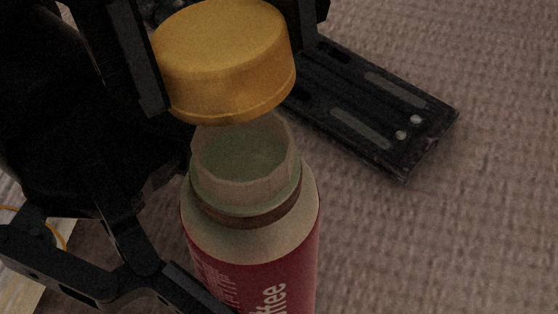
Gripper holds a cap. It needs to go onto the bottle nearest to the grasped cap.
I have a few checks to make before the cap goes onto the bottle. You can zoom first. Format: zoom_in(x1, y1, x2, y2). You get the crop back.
zoom_in(90, 0, 360, 270)
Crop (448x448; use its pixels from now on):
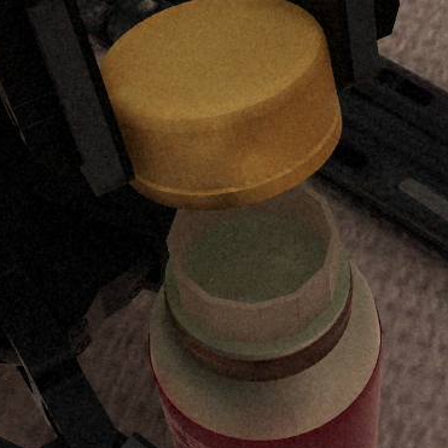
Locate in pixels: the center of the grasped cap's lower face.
(231, 137)
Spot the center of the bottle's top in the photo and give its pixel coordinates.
(253, 236)
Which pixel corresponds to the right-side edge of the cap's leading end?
(341, 115)
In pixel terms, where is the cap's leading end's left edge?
(121, 159)
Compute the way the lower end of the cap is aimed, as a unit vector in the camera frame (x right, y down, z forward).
[0.15, 0.72, 0.68]
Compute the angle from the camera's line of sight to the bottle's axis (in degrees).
35°
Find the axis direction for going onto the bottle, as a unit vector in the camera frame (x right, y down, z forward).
[0.02, 0.55, 0.83]
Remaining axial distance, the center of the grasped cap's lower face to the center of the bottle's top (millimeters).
27.2 mm
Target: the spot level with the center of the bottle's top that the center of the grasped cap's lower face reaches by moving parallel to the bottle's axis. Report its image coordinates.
(242, 226)
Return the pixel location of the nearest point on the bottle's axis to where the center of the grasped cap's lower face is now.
(242, 148)
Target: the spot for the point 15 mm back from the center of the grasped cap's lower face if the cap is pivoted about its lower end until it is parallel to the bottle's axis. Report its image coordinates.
(223, 78)
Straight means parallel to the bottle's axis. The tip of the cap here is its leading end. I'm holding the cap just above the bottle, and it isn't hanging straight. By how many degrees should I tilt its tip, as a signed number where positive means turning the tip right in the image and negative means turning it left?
-6°
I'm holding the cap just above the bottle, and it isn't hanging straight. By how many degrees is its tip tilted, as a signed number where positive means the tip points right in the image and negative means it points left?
6°
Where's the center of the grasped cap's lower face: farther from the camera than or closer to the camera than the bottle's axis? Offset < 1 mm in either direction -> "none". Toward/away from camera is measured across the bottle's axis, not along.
farther
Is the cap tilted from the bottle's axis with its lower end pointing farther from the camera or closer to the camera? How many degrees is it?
closer, 14°
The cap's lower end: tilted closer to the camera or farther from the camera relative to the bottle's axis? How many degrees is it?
closer, 14°
